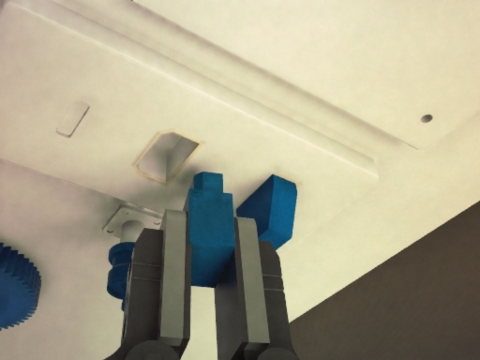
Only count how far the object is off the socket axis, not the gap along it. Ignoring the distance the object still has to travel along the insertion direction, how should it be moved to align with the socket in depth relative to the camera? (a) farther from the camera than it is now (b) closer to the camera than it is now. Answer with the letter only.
b
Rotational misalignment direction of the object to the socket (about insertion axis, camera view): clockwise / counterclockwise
counterclockwise
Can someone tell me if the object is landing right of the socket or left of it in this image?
It's landing right of it.
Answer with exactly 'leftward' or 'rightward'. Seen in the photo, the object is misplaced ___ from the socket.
rightward
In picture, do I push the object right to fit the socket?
No
